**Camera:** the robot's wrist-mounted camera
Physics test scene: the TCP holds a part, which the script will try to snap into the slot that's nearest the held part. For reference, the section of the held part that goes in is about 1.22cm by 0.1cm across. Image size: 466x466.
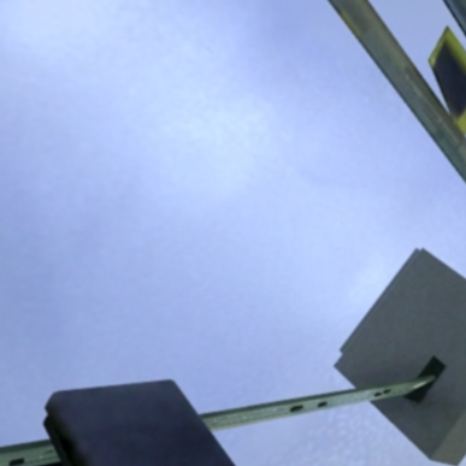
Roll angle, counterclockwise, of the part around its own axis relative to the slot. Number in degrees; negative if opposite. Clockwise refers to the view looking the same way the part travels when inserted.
-30
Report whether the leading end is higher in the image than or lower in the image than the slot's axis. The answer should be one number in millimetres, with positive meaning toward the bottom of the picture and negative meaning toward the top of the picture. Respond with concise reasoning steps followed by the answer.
Leading end at (420, 384), slot at (424, 381)
Gap along the axis ≈ 3.8 mm
Pushed straight in, it lands at (424, 386)
Its miss has a component of 4.3 px toward the bottom of the picture
Scale that way ≈ 3.14 px/mm
Offset = 4.3 / 3.14 = 1.4 mm
Final answer: 1.4
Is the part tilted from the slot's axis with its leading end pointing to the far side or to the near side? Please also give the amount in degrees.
near side, 2 deg
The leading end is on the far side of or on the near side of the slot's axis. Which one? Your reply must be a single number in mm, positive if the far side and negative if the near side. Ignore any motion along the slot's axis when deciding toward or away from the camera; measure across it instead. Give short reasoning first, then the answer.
Leading end at (420, 384), slot at (424, 381)
Gap along the axis ≈ 3.8 mm
Pushed straight in, it lands at (424, 386)
Its miss has a component of 2.2 px to the near side
Scale that way ≈ 2.85 px/mm
Offset = 2.2 / 2.85 = 0.8 mm
Final answer: -0.8
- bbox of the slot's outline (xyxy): [402, 355, 446, 408]
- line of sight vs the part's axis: 32 deg
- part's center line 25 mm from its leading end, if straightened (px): (387, 369)
